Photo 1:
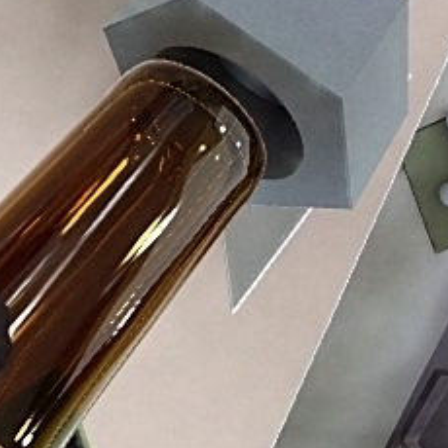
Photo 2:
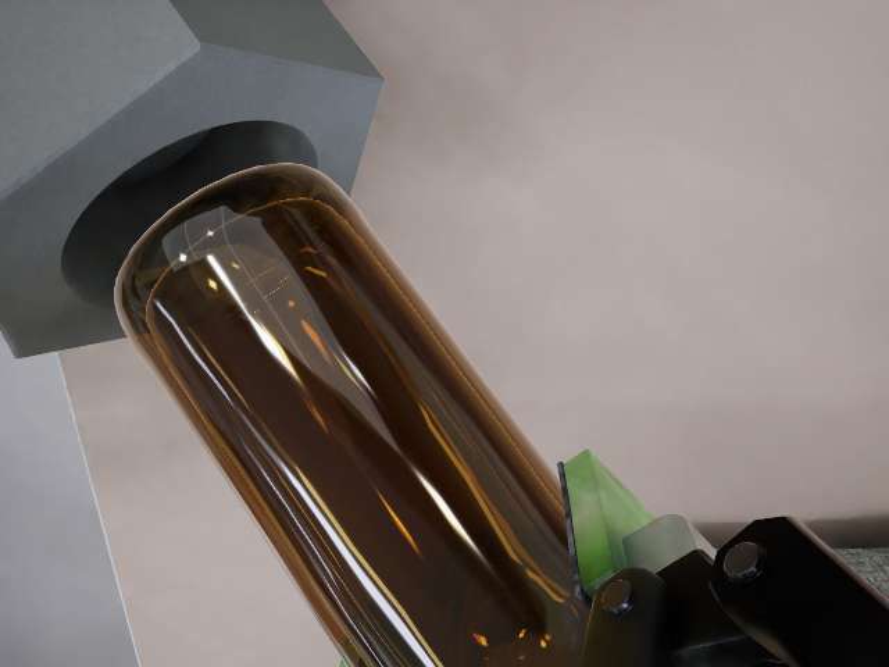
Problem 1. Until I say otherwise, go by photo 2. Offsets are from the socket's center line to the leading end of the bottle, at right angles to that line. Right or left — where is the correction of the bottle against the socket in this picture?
Left
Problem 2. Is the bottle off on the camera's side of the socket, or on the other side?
the other side
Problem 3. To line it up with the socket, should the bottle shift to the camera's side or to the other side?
the camera's side
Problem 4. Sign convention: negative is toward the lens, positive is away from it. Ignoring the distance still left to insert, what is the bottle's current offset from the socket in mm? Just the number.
6
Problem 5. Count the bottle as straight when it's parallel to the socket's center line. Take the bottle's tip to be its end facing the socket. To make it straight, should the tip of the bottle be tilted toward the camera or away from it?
The tip should be tilted 2° away from the camera.
